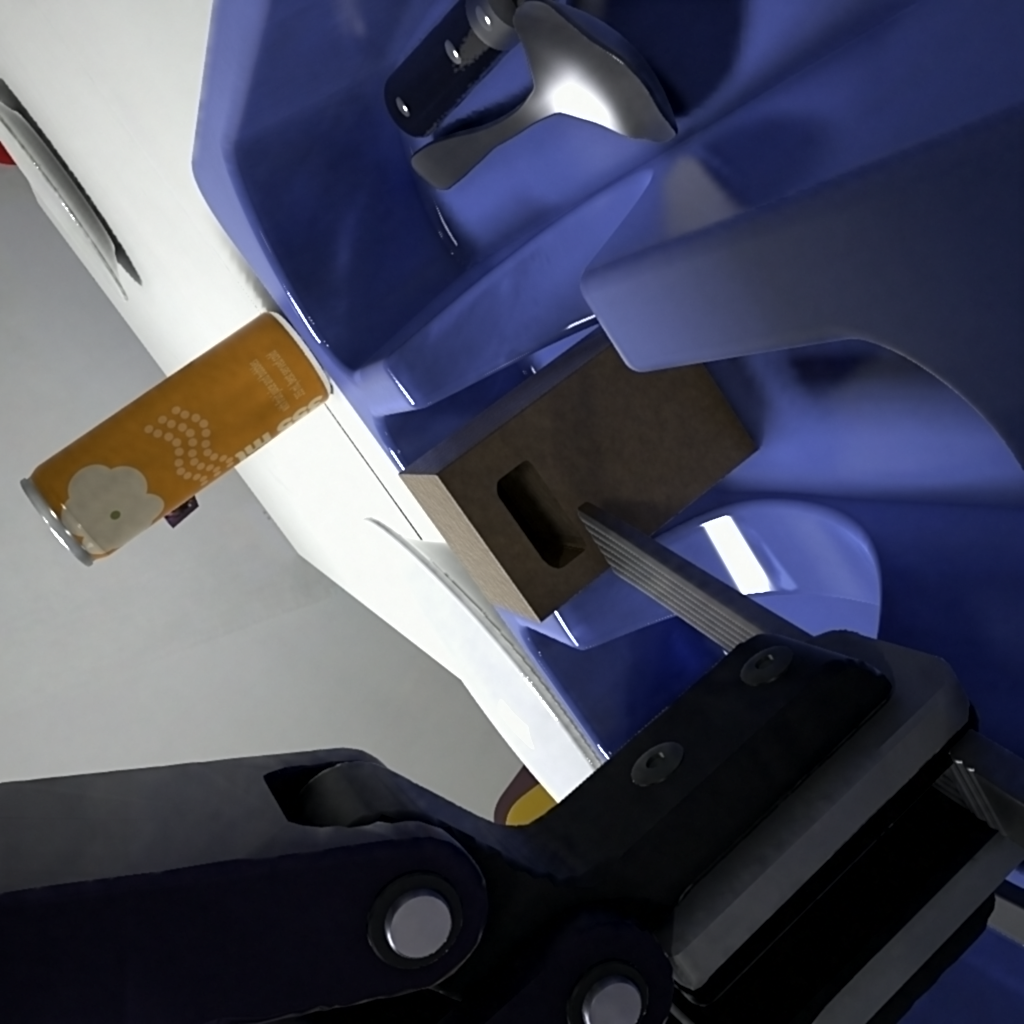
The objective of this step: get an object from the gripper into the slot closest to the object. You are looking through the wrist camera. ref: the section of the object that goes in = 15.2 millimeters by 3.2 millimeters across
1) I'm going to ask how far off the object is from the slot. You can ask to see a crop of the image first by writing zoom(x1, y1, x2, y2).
zoom(380, 370, 760, 750)
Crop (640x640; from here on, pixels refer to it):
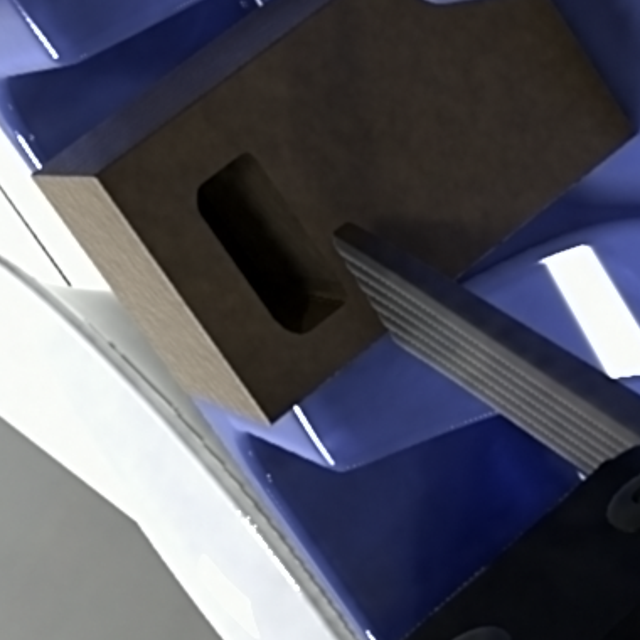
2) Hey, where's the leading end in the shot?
[370, 282]
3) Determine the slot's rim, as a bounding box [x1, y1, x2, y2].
[196, 154, 343, 332]
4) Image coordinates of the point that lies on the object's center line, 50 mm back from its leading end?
[558, 402]
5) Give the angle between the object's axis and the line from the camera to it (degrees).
22°
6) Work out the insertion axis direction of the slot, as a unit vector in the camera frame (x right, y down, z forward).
[-0.28, -0.03, 0.96]
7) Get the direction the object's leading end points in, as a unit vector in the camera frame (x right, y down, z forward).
[-0.24, -0.18, 0.96]
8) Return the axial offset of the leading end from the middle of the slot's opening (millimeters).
9.9 mm
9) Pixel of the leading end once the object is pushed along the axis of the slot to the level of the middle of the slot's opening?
[339, 277]
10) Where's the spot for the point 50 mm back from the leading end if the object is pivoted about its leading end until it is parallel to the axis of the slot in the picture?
[585, 316]
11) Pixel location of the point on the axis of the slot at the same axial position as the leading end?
[299, 250]
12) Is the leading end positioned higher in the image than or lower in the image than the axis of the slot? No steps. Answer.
Lower
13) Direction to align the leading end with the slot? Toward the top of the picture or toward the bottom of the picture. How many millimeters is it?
Up, 2.3 mm
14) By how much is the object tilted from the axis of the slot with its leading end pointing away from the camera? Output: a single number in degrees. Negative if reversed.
1
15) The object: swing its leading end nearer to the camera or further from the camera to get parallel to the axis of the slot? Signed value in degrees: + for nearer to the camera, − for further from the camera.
1
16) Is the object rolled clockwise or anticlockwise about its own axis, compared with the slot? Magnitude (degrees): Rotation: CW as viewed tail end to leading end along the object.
Clockwise, 1°
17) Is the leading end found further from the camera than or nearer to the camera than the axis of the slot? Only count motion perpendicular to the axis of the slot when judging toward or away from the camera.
Further
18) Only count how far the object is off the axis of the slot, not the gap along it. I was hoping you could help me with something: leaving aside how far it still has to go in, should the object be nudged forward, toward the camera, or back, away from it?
forward
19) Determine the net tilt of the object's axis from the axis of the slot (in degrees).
8°
